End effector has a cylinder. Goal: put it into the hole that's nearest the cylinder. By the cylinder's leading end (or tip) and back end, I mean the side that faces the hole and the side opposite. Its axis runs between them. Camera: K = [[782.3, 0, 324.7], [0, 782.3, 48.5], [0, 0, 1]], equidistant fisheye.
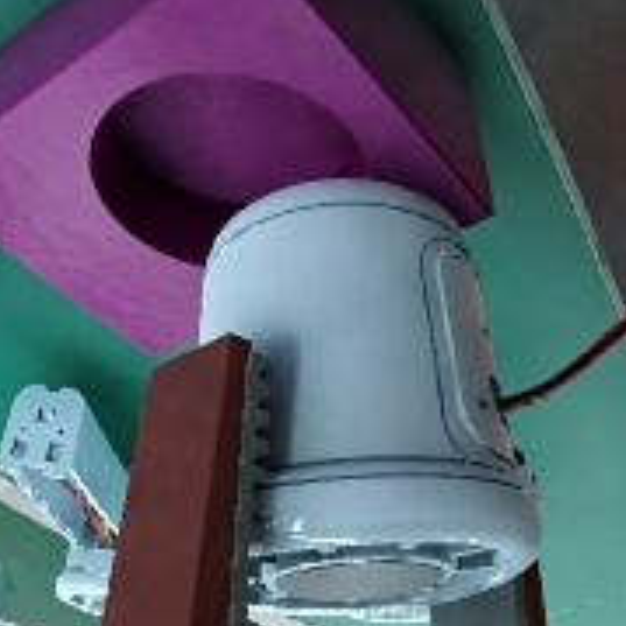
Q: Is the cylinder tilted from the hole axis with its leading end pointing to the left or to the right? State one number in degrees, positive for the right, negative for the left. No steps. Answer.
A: -4.1
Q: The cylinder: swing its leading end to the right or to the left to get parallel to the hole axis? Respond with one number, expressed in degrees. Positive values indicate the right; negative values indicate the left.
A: 4.1
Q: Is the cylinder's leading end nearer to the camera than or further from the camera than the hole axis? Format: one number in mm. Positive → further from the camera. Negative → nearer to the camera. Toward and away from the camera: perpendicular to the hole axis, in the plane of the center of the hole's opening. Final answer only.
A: 14
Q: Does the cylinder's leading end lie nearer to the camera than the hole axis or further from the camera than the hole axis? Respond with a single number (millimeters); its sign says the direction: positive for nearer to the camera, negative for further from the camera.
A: -14
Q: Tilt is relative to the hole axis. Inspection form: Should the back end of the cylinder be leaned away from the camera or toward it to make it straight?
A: The back end should be leaned 2.0° toward the camera.
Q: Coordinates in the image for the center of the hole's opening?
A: (226, 183)
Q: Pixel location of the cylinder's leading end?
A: (338, 258)
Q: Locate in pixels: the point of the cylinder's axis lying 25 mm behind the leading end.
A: (345, 370)
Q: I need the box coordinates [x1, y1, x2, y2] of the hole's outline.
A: [88, 72, 369, 271]
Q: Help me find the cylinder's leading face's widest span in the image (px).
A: 247
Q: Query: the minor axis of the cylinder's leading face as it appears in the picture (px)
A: 149
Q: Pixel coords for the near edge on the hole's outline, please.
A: (228, 70)
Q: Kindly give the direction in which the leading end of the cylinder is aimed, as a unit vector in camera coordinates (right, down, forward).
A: [-0.04, -0.61, 0.79]
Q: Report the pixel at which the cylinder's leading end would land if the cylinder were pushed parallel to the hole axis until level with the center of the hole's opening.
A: (338, 242)
